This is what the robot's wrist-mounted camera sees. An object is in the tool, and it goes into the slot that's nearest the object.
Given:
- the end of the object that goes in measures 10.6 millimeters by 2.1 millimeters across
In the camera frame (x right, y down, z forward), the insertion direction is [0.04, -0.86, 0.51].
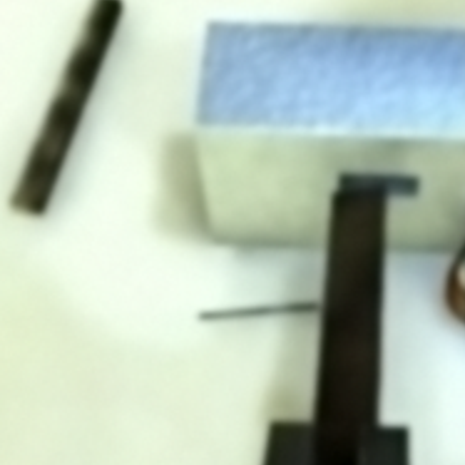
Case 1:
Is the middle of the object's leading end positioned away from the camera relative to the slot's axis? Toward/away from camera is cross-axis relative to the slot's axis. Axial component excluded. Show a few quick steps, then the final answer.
Leading end at (359,191), slot at (378,185)
Gap along the axis ≈ 4.9 mm
Pushed straight in, it lands at (360,170)
Its miss has a component of 14.7 px toward the camera
Scale that way ≈ 2.91 px/mm
Offset = 14.7 / 2.91 = 5.1 mm
So: no
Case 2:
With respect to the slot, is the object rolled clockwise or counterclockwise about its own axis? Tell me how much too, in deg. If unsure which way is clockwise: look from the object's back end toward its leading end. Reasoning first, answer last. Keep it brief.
Across its leading end, its midline runs from (332,194) to (386,188)
Matched to the slot, that would run from (332,190) to (386,192)
So it's rolled about 11° counterclockwise
So: counterclockwise, 11°
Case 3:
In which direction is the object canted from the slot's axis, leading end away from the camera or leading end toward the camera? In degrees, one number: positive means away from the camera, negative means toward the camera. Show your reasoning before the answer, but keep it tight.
Leading end at (359,191)
50 mm back along its center line: (349,408)
If it were straight, that would be at (349,435)
The difference has a component of 22.2 px toward the camera
At about 2.37 px/mm, that's 22.2 / 2.37 = 9.4 mm
Its back end leans asin(9.4 / 50) = 11° that way, so its leading end points away from the camera
So: 11
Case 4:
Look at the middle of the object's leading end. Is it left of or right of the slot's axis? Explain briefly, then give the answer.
Leading end at (359,191), slot at (378,185)
Gap along the axis ≈ 4.9 mm
Pushed straight in, it lands at (360,170)
Its miss has a component of 18.6 px left
Scale that way ≈ 5.14 px/mm
Offset = 18.6 / 5.14 = 3.6 mm
So: left
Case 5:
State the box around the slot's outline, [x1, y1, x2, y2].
[337, 172, 420, 197]
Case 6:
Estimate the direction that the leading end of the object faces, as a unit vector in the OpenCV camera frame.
[0.04, -0.75, 0.66]
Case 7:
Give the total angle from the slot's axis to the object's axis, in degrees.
11°
